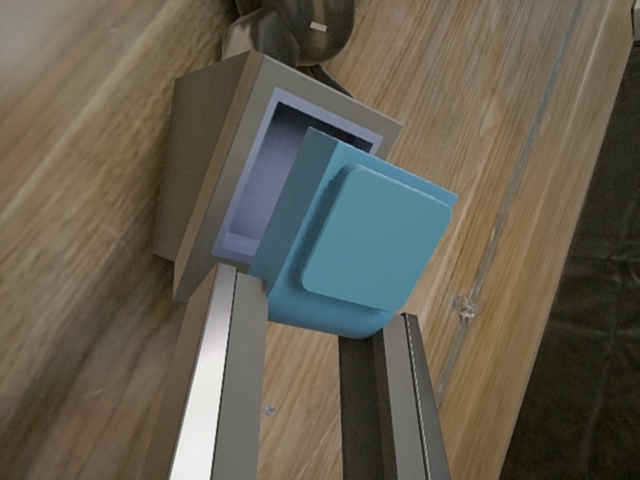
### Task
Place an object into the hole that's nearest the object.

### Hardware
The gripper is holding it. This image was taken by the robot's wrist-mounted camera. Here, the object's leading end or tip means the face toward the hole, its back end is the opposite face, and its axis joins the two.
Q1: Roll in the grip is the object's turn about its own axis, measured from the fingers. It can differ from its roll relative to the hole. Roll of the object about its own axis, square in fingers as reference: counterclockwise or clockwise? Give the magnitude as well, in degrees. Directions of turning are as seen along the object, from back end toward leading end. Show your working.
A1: Across its leading end, its midline runs from [289, 315] to [365, 152]
Square in the fingers, that would run from [288, 315] to [366, 152]
So it's rolled about 1° counterclockwise
=> Counterclockwise, 1°
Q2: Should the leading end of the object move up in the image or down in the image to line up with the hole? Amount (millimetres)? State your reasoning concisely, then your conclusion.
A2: Leading end at [324, 238], hole at [296, 196]
Gap along the axis ≈ 31.2 mm
Pushed straight in, it lands at [296, 195]
Its miss has a component of 0.9 px up in the image
Scale that way ≈ 2.88 px/mm
Offset = 0.9 / 2.88 = 0.3 mm
=> Down, 0.3 mm
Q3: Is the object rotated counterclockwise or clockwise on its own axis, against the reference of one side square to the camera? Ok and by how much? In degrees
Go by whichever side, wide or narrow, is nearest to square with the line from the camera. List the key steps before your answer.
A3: Across its leading end, its midline runs from [289, 315] to [365, 152]
Square to the camera, that would run from [254, 297] to [395, 178]
So it's rolled about 28° counterclockwise
=> Counterclockwise, 28°
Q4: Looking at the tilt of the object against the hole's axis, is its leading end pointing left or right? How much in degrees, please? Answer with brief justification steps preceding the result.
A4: Leading end at [324, 238]
20 mm back along its center line: [355, 274]
If it were straight, that would be at [351, 280]
The difference has a component of 3.3 px right
At about 4.44 px/mm, that's 3.3 / 4.44 = 0.7 mm
Its back end leans asin(0.7 / 20) = 2° that way, so its leading end points left
=> Left, 2°
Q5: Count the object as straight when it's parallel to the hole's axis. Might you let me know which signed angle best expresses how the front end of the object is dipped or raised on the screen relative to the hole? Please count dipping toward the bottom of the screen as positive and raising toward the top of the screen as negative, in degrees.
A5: +4°
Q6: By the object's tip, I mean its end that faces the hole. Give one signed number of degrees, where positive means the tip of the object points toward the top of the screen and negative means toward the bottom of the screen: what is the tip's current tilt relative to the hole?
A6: -4
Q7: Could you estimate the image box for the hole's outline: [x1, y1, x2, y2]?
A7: [220, 100, 373, 271]
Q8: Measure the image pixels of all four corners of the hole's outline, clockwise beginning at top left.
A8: [278, 100], [373, 143], [310, 271], [220, 247]
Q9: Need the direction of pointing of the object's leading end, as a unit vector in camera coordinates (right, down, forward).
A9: [-0.32, -0.39, 0.87]
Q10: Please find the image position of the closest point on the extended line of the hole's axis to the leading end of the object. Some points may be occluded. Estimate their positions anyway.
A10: [324, 239]
